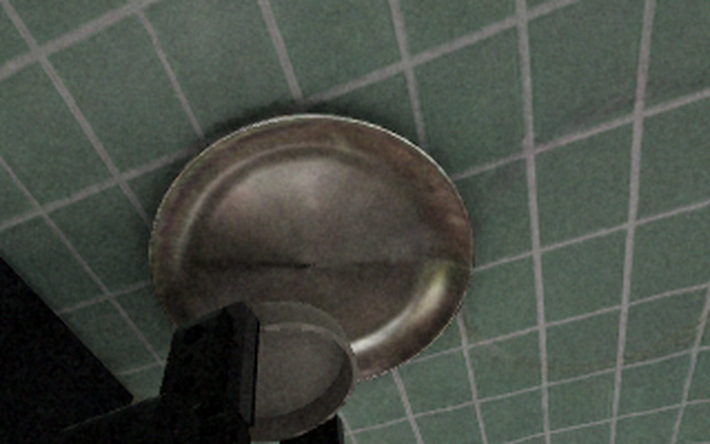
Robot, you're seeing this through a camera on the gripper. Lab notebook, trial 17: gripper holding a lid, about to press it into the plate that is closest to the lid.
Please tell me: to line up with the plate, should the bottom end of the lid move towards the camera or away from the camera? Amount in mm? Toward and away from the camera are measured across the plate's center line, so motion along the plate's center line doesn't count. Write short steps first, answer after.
Leading end at [271, 364], plate at [309, 282]
Gap along the axis ≈ 57.8 mm
Pushed straight in, it lands at [277, 268]
Its miss has a component of 14.0 px towards the camera
Scale that way ≈ 1.92 px/mm
Offset = 14.0 / 1.92 = 7.3 mm
Answer: 7.3 mm away

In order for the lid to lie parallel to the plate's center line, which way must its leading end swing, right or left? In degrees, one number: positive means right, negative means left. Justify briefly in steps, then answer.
Leading end at [271, 364]
10 mm back along its center line: [277, 386]
If it were straight, that would be at [270, 387]
The difference has a component of 6.9 px right
At about 3.15 px/mm, that's 6.9 / 3.15 = 2.2 mm
Its tail end leans asin(2.2 / 10) = 13° that way, so its leading end points left
Answer: 13

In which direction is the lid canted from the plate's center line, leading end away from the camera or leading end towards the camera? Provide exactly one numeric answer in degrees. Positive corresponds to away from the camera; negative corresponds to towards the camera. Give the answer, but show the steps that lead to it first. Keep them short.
If it were straight, the lid would be seen about 45° from end-on
It's seen about 45° from end-on
Its tail end leans 45 - 45 = 0°
Answer: 0

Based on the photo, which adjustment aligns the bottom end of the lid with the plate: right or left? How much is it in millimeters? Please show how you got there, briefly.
Leading end at [271, 364], plate at [309, 282]
Gap along the axis ≈ 57.8 mm
Pushed straight in, it lands at [277, 268]
Its miss has a component of 32.5 px left
Scale that way ≈ 2.32 px/mm
Offset = 32.5 / 2.32 = 14.0 mm
Answer: 14.0 mm right

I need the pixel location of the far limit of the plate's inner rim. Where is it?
[305, 387]

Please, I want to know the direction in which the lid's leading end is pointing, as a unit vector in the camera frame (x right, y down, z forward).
[-0.23, -0.62, 0.75]

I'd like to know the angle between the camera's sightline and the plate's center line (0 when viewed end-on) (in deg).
35
